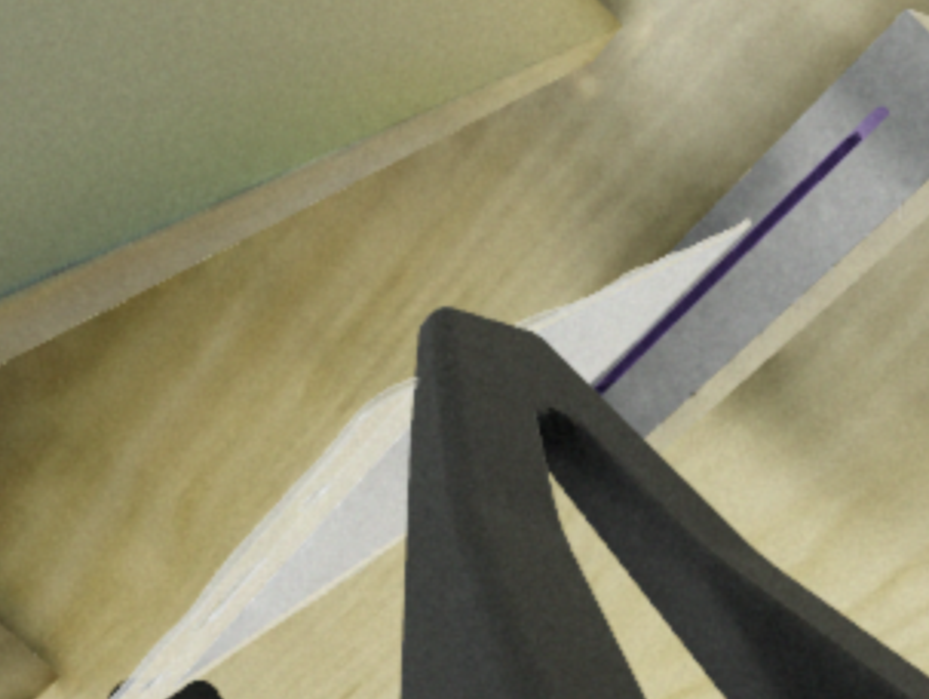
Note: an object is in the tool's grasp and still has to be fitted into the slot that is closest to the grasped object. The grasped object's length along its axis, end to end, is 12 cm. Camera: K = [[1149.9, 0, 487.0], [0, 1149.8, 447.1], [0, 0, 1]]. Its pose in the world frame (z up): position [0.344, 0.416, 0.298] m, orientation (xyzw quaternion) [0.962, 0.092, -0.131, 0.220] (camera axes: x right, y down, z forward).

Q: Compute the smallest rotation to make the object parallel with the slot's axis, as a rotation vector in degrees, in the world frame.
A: [-3, -6, 0]

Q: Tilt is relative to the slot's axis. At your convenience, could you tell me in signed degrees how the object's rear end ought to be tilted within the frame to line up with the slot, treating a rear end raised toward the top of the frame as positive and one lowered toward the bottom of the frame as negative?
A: +6°

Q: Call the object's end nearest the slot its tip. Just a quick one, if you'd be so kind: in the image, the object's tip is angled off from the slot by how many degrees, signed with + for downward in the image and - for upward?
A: -6°

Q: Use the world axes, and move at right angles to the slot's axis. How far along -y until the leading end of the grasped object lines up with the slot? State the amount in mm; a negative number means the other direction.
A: -15.0

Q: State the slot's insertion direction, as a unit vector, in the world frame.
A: [0.30, -0.10, -0.95]

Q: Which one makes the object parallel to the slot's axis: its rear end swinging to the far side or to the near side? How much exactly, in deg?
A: 3° to the far side

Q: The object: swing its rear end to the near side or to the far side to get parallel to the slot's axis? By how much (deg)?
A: 3° to the far side

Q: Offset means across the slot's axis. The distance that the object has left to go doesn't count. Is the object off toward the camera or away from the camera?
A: away from the camera

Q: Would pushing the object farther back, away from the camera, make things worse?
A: Yes

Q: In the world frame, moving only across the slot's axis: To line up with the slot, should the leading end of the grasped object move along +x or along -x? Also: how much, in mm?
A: 5.9 mm +x

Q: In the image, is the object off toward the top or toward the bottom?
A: Bottom

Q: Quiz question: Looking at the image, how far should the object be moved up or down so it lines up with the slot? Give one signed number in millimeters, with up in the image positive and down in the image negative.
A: +9.8 mm

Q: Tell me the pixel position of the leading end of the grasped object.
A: (616,356)

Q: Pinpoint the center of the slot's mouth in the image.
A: (715,274)

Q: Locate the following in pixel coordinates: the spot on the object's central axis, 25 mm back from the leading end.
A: (561,390)

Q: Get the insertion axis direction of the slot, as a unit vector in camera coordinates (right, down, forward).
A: [0.55, -0.22, 0.80]

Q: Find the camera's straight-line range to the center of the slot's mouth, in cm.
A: 24.0 cm

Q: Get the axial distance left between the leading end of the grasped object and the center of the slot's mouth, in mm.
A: 25.8

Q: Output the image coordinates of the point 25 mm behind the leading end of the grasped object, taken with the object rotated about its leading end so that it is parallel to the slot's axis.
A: (550,378)

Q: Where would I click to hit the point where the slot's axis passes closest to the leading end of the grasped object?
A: (661,288)
